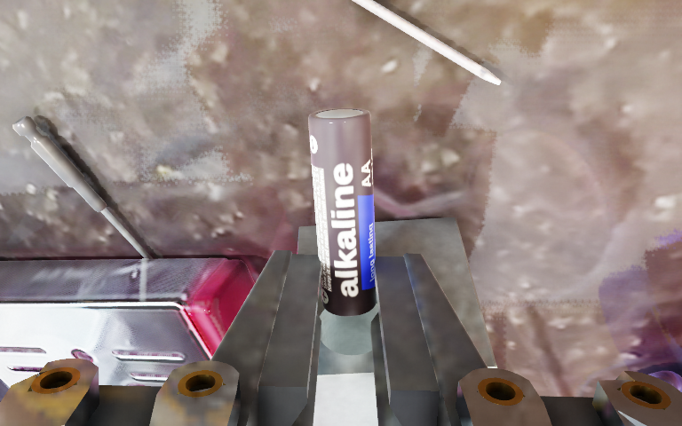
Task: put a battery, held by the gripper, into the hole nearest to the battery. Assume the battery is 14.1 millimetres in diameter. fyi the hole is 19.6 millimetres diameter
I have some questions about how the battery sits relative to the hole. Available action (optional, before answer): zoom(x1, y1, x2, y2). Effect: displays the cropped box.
zoom(140, 76, 490, 426)
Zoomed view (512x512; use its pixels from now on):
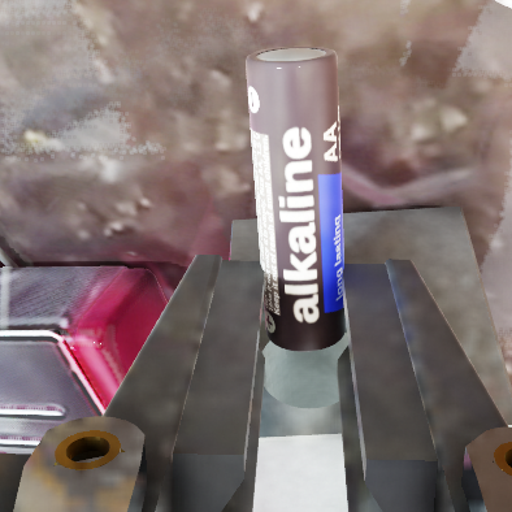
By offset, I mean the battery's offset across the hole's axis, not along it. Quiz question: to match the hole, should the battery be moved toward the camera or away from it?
Away from it
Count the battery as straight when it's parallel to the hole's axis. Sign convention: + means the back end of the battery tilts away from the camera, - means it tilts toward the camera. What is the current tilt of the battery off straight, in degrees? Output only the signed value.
+18
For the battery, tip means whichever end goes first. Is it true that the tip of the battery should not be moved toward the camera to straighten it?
Yes
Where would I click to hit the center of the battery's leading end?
[306, 338]
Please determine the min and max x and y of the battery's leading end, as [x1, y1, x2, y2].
[268, 318, 344, 359]
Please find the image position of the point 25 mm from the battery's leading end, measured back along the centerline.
[299, 206]
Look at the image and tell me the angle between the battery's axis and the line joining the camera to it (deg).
59
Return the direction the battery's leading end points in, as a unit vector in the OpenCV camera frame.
[0.05, 0.93, 0.36]
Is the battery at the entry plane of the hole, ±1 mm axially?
No
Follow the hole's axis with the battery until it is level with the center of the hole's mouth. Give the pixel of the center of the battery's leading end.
[309, 370]
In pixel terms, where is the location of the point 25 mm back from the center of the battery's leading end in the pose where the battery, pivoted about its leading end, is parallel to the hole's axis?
[296, 232]
